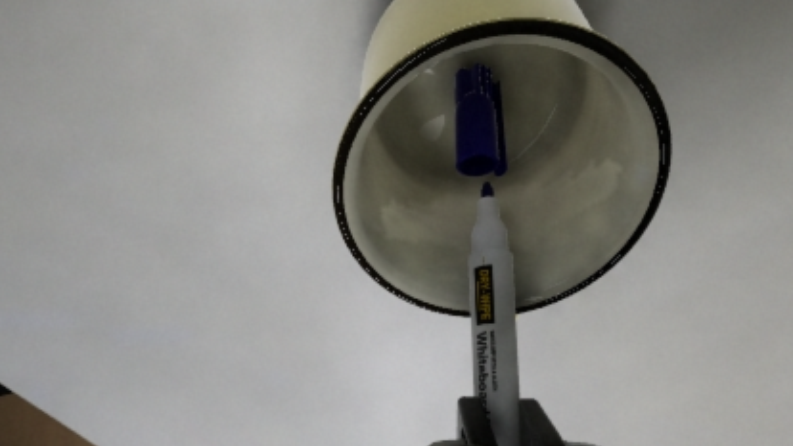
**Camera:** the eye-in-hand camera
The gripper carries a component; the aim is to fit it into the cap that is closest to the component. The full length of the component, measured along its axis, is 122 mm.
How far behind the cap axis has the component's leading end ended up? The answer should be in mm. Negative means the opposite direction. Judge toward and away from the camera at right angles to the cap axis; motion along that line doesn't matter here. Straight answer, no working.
-1.9

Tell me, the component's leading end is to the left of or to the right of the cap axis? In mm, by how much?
3.1 mm right

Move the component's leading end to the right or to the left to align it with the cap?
Left

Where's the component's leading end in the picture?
(486, 182)

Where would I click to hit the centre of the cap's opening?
(477, 165)

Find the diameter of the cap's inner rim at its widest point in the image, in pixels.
36

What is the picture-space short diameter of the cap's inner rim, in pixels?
19

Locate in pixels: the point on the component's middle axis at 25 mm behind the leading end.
(489, 247)

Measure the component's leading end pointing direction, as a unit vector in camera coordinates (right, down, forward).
[-0.01, -0.98, 0.21]

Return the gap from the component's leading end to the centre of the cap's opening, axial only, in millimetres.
8.0

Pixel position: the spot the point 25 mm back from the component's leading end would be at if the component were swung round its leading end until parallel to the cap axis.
(490, 247)
